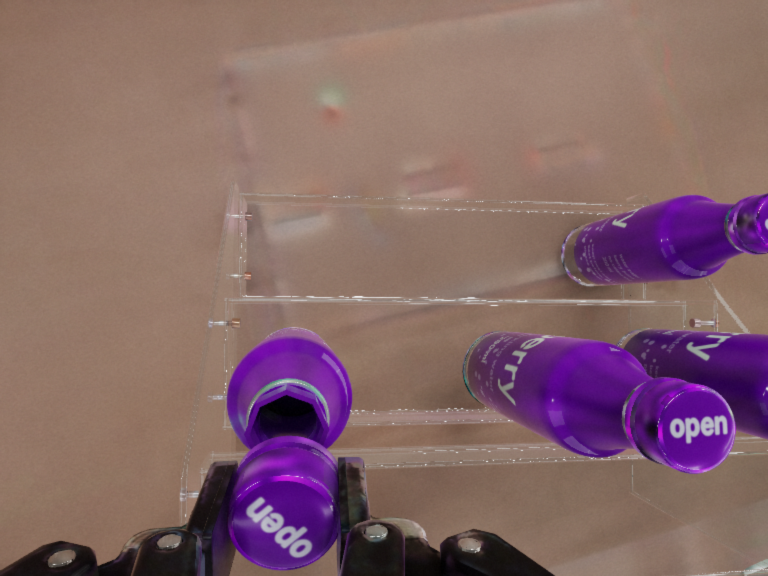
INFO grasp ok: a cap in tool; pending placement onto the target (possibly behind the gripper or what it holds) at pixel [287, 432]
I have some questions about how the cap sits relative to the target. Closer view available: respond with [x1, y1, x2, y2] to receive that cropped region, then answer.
[110, 270, 410, 570]
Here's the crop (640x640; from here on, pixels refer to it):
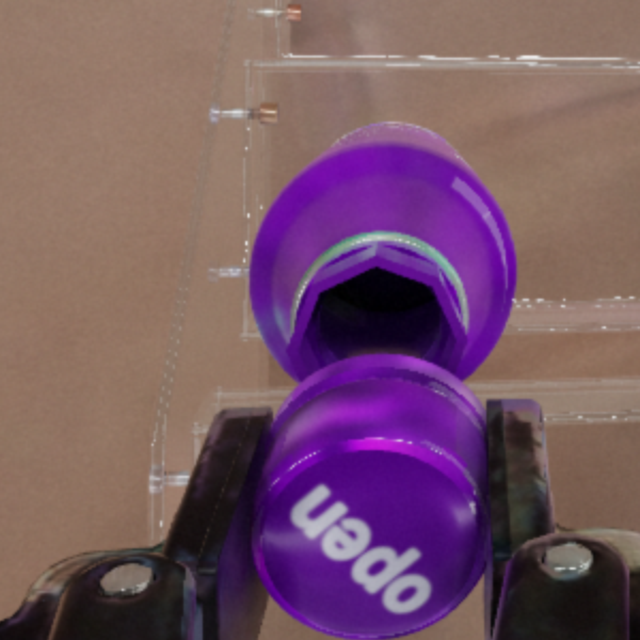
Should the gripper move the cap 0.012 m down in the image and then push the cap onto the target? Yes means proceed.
No. That move goes the wrong way. Tilt the cap's tail end 3° right and 17° up in the image, pivoting on its leading end. Move the cap 0.012 m up in the image. Then slide it straight on.
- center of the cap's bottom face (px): (381, 457)
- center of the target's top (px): (378, 345)
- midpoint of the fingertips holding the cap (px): (382, 479)
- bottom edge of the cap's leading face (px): (383, 556)
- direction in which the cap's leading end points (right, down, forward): [-0.08, -0.25, 0.96]
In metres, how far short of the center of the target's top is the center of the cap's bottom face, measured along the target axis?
Can't tell exactly when looking along the axis: probably 0.000 to 0.012 m. A side view would settle it.
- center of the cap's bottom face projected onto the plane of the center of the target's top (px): (383, 437)
